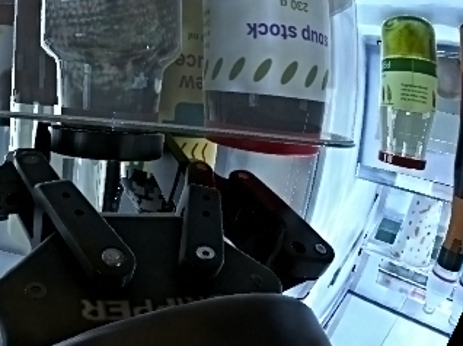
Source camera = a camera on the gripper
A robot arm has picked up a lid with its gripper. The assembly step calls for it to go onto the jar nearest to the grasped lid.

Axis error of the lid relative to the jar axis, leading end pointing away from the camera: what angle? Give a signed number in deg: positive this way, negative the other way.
5
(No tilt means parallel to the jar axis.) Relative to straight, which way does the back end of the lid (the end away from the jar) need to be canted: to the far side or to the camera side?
Far side
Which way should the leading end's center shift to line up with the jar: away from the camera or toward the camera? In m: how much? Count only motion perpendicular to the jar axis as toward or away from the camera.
Unclear from this view: somewhere between 0.014 m toward and 0.014 m away. I'd look again from closer, or from another side.
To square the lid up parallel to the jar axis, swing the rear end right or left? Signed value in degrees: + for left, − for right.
1
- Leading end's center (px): (105, 129)
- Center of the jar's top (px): (106, 124)
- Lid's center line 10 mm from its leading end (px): (104, 149)
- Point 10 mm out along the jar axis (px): (104, 144)
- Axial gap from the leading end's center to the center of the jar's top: 0.002 m
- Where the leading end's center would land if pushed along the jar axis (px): (106, 124)
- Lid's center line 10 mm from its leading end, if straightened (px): (104, 149)
